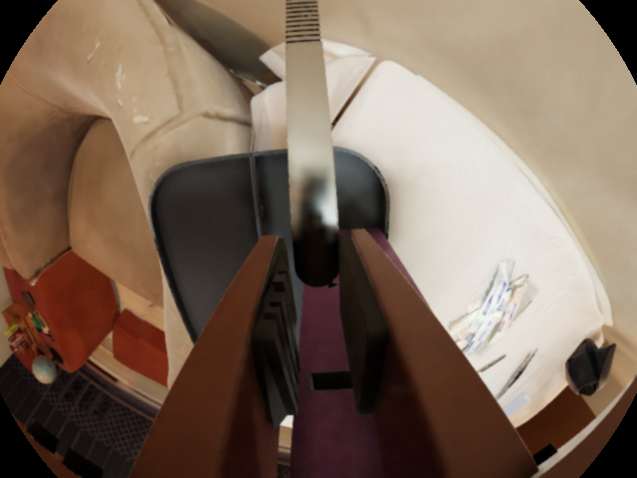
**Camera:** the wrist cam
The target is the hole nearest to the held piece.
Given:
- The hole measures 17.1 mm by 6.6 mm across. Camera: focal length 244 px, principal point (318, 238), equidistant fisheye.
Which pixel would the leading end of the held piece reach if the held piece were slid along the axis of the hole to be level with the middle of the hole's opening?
(323, 345)
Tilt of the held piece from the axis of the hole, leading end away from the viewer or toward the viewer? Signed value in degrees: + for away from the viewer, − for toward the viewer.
-12
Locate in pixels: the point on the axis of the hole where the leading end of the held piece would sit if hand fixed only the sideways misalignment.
(339, 319)
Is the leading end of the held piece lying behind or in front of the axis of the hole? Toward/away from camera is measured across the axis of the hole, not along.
Behind
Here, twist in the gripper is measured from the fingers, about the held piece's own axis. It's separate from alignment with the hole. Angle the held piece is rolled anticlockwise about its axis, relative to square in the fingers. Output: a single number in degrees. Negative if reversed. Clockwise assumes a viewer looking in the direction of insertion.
0
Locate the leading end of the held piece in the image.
(318, 285)
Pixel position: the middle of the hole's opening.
(340, 380)
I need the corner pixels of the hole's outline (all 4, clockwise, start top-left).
(311, 372), (367, 369), (370, 386), (310, 390)
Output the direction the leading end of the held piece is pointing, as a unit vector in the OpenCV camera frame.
[0.06, 0.98, 0.18]
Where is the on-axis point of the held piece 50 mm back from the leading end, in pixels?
(307, 105)
